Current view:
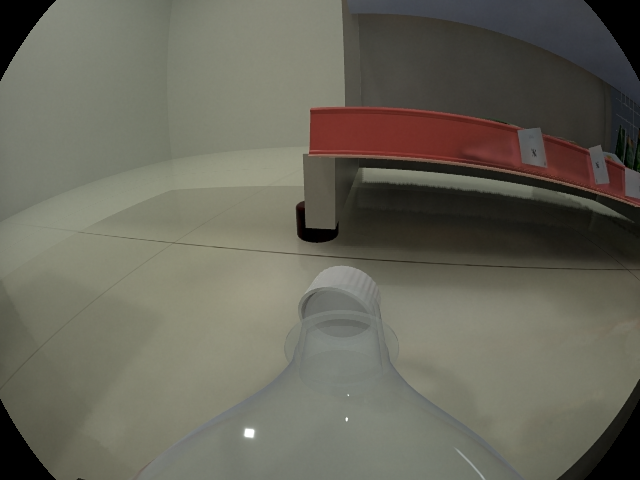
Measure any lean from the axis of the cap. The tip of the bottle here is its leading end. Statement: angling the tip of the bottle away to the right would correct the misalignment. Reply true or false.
true
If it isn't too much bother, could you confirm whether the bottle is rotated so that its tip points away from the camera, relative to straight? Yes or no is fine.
Yes
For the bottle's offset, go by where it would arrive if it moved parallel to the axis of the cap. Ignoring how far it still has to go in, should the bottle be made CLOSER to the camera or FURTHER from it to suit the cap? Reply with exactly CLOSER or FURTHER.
FURTHER
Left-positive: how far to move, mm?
2 mm
